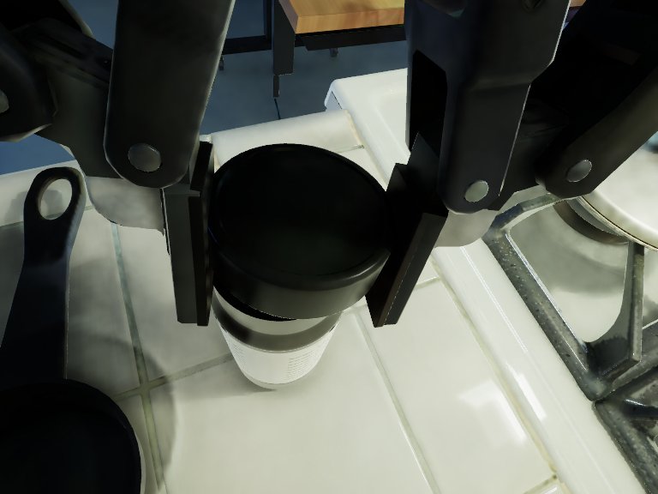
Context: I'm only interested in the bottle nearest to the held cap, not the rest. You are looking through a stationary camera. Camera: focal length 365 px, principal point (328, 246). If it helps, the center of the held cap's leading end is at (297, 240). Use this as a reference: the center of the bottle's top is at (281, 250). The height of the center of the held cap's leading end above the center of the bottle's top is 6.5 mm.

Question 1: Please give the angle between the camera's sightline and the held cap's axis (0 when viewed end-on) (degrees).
39.0 deg
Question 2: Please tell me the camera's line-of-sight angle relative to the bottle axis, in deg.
27.9 deg
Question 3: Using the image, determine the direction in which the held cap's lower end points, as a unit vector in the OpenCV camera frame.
[-0.20, 0.60, 0.77]
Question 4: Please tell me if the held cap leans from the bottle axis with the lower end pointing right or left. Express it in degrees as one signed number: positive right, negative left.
-4.2
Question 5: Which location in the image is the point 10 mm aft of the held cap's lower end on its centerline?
(302, 214)
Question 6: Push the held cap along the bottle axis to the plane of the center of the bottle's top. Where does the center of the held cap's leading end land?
(295, 252)
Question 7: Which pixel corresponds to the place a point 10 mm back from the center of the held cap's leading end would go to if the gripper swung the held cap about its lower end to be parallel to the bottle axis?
(299, 219)
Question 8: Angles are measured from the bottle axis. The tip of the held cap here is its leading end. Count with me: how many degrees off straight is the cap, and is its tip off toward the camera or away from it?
9.2 degrees, toward the camera.
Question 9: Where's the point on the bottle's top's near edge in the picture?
(275, 322)
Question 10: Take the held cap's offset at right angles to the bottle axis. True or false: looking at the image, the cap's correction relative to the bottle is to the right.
False
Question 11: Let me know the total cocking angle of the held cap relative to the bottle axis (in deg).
10.1 deg
